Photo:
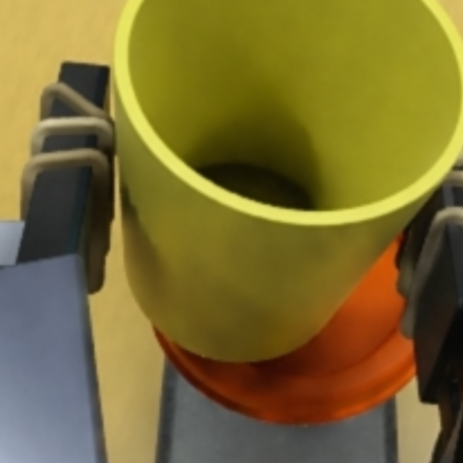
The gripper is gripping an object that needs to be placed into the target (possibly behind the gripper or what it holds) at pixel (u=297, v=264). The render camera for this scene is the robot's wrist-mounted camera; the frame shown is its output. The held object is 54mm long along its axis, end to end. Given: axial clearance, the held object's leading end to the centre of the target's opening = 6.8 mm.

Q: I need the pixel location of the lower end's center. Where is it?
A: (235, 258)

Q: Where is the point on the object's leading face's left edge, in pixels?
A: (123, 249)

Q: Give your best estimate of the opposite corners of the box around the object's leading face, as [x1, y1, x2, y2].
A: [123, 163, 344, 364]

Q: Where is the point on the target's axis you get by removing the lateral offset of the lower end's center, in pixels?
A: (298, 244)

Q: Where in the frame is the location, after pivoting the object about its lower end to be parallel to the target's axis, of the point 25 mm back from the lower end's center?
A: (231, 173)

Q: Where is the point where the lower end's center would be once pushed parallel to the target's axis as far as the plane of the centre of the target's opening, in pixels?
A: (236, 278)

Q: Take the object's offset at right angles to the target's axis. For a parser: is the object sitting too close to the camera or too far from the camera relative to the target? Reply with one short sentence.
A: It is too close to the camera.

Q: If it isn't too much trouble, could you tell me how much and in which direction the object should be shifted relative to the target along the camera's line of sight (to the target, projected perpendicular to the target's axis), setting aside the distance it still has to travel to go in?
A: 2.6 mm away from the camera

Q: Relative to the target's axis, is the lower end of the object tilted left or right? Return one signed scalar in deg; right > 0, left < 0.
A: -10

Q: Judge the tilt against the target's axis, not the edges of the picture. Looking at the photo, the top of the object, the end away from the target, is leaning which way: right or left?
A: right

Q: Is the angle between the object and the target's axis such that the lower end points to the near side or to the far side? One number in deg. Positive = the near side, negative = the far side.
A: -2

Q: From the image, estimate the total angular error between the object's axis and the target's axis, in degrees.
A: 10°
